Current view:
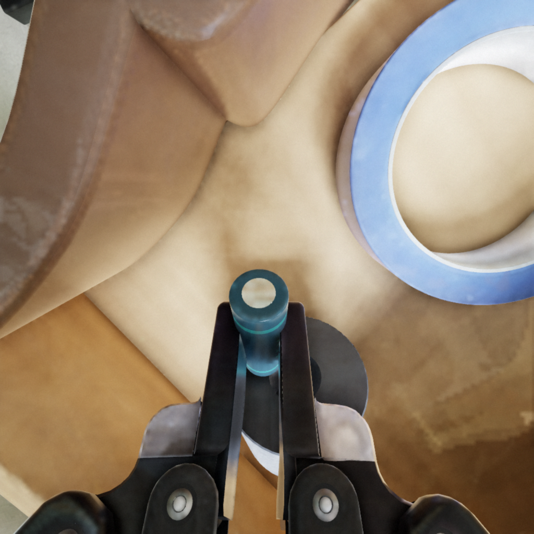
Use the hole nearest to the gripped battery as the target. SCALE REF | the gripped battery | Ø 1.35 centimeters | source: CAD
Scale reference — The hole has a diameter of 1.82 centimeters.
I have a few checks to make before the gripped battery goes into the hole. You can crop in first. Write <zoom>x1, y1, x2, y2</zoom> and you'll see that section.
<zoom>200, 250, 390, 440</zoom>
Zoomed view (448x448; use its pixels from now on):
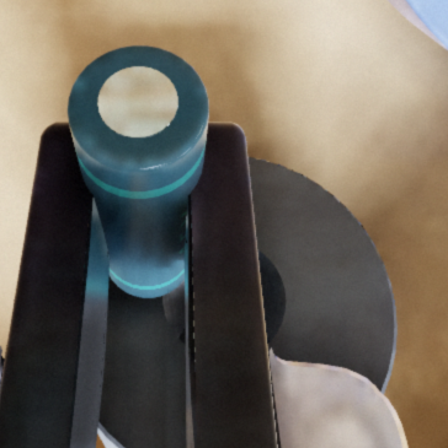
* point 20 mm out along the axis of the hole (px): (223, 235)
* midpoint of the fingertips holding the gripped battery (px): (145, 165)

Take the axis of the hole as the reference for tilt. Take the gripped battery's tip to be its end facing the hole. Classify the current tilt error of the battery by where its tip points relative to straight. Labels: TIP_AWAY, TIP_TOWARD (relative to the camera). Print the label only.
TIP_AWAY

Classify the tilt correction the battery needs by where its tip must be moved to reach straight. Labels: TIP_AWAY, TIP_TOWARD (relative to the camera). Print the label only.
TIP_TOWARD
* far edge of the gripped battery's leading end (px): (145, 213)

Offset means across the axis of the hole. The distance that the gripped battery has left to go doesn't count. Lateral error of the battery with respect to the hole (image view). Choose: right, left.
Left

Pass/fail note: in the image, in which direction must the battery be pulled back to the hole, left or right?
Right
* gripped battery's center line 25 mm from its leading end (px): (144, 196)
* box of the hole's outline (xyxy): [162, 238, 286, 359]

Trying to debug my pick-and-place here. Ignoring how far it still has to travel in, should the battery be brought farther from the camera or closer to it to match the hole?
Closer

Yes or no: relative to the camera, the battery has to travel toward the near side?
Yes
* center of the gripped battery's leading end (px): (148, 255)

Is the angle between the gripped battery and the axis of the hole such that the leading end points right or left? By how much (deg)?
3° left
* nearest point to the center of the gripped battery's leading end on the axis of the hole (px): (223, 292)
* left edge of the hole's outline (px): (162, 302)
